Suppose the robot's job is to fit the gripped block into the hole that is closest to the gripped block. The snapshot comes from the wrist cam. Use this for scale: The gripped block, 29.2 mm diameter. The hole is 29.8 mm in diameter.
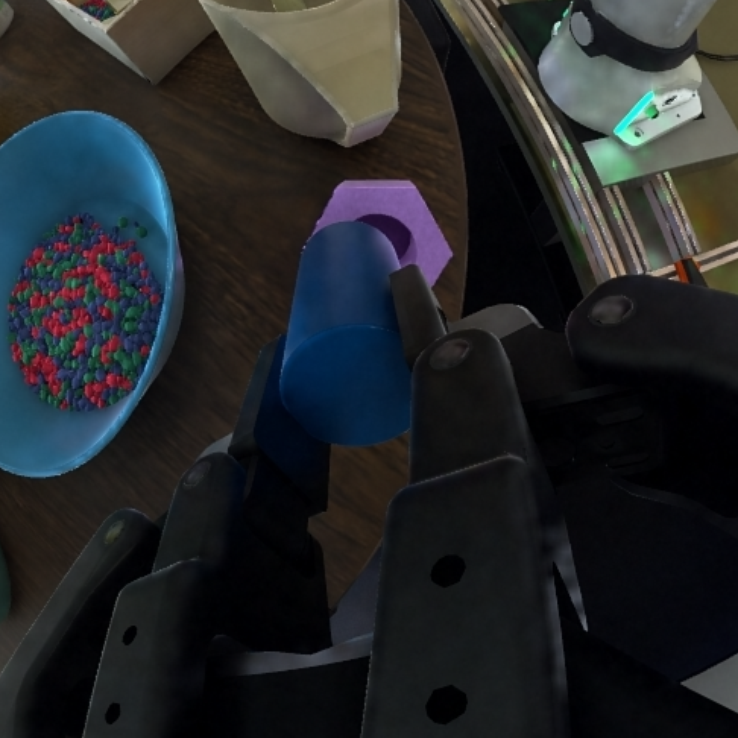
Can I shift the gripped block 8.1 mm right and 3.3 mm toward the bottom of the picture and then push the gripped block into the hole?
No. Swing the gripped block's rear end 6° left and 8° toward the top of the picture, pivoting on its leading end. Then make that move, and push it straight in.
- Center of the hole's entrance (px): x=376, y=253
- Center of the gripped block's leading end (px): x=348, y=266
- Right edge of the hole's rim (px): x=416, y=254
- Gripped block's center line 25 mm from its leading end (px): x=351, y=305
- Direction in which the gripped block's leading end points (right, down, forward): [-0.02, -0.55, 0.83]

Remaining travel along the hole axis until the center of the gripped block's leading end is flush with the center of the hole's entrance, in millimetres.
Unclear from nearly end-on: about 20 to 38 mm. A look from the side would help.
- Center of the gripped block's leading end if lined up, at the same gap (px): x=375, y=277
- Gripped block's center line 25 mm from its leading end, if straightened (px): x=341, y=291
